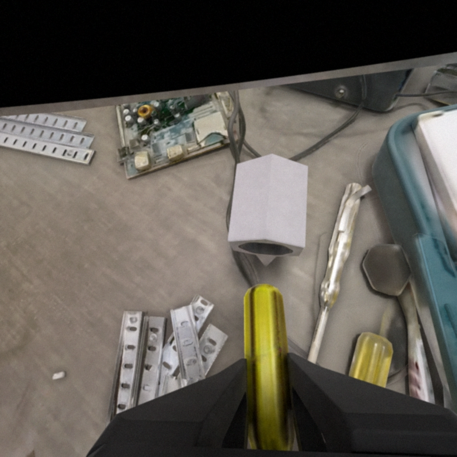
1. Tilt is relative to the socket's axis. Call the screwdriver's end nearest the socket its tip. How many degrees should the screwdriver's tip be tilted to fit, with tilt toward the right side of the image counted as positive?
8°
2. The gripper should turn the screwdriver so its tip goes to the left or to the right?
So the tip goes to the right.
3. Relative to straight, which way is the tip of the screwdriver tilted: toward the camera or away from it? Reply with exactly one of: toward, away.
away
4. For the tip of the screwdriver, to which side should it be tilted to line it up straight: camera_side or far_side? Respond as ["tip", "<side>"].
["tip", "camera_side"]
